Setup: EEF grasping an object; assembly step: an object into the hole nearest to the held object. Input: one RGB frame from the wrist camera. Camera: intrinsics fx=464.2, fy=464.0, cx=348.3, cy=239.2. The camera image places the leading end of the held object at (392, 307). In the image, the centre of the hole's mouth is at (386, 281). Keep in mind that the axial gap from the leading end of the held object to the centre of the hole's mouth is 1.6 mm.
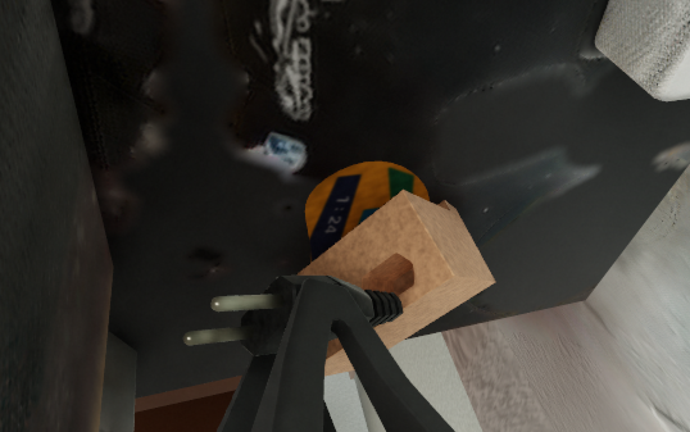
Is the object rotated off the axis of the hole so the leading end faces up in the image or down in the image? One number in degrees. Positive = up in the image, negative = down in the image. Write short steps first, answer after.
Leading end at (392, 307)
50 mm back along its center line: (288, 315)
If it were straight, that would be at (312, 306)
The difference has a component of 10.8 px down in the image
At about 3.29 px/mm, that's 10.8 / 3.29 = 3.3 mm
Its tail end leans asin(3.3 / 50) = 4° that way, so its leading end points up in the image
So: +4
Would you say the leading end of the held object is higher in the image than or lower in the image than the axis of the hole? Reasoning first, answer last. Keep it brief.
Leading end at (392, 307), hole at (386, 281)
Gap along the axis ≈ 1.6 mm
Pushed straight in, it lands at (394, 307)
Its miss has a component of 25.5 px down in the image
Scale that way ≈ 2.55 px/mm
Offset = 25.5 / 2.55 = 10.0 mm
So: lower
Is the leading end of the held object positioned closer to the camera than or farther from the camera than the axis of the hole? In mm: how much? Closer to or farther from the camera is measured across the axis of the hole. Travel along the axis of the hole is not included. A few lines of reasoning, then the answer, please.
Leading end at (392, 307), hole at (386, 281)
Gap along the axis ≈ 1.6 mm
Pushed straight in, it lands at (394, 307)
Its miss has a component of 8.6 px closer to the camera
Scale that way ≈ 2.23 px/mm
Offset = 8.6 / 2.23 = 3.9 mm
So: closer, 3.9 mm
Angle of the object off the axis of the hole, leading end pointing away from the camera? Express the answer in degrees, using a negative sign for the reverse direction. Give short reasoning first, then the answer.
Leading end at (392, 307)
50 mm back along its center line: (288, 315)
If it were straight, that would be at (312, 306)
The difference has a component of 27.0 px farther from the camera
At about 2.52 px/mm, that's 27.0 / 2.52 = 10.7 mm
Its tail end leans asin(10.7 / 50) = 12° that way, so its leading end points closer to the camera
So: -12
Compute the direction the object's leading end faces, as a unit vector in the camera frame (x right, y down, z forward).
[0.72, 0.05, 0.69]
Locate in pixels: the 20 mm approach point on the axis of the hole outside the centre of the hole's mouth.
(360, 278)
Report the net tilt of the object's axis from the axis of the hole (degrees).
13°
